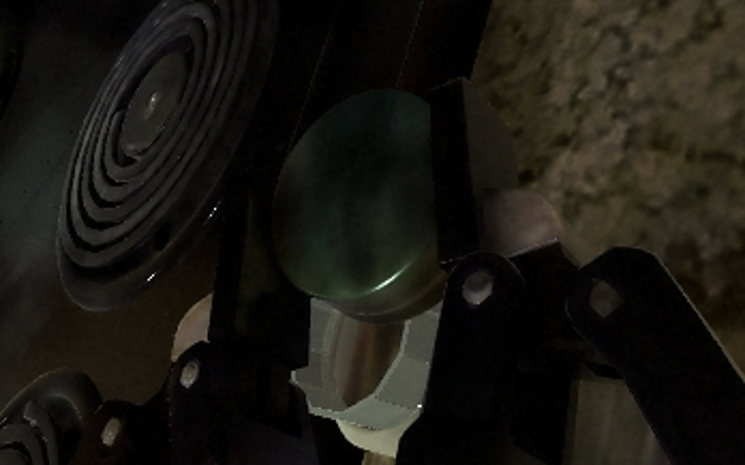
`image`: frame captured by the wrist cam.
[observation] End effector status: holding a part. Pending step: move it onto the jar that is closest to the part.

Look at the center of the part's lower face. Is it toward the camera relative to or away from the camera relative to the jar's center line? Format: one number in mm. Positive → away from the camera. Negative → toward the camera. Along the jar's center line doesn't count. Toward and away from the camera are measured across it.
-9
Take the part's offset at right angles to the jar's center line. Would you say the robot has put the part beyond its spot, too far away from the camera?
No
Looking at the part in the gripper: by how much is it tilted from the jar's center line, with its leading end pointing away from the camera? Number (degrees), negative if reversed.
11
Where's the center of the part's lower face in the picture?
(396, 216)
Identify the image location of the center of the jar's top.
(346, 324)
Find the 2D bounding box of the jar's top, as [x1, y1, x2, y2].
[289, 239, 412, 418]
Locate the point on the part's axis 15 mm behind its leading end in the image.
(355, 190)
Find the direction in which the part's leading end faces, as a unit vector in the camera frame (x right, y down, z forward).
[0.54, 0.43, 0.72]
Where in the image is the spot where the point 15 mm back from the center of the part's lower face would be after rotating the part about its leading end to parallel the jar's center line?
(344, 190)
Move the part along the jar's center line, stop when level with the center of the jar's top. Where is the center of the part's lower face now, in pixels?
(416, 226)
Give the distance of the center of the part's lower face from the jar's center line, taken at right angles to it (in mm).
27 mm
